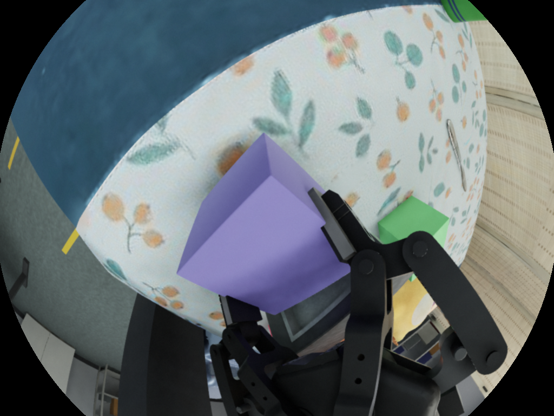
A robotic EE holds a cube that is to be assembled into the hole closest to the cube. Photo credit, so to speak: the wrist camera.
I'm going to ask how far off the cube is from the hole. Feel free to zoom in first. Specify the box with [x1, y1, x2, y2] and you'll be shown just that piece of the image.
[160, 80, 450, 370]
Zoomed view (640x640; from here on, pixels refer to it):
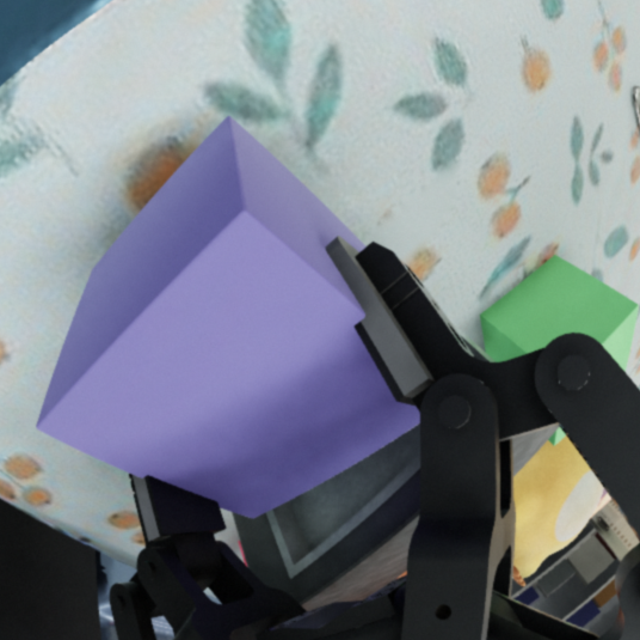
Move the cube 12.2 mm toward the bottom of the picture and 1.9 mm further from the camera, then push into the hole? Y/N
No. Tilt the cube's tail end 7.7 degrees toward the bottom of the picture, pivoting on its leading end. Roll it 11.6 degrees anticlockwise, as seen from its tail end. Then make that move, and slide it straight in.
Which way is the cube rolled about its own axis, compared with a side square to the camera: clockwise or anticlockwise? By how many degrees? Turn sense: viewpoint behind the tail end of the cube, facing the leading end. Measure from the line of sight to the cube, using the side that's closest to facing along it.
clockwise, 29.3 degrees
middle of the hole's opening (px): (325, 421)
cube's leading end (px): (320, 379)
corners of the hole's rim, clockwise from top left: (347, 290), (458, 411), (293, 565), (241, 422)
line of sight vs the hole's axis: 46.8 degrees
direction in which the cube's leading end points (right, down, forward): [0.71, 0.55, 0.45]
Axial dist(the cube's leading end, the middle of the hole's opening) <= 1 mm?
no
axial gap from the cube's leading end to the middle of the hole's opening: 10.6 mm
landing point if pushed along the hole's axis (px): (342, 388)
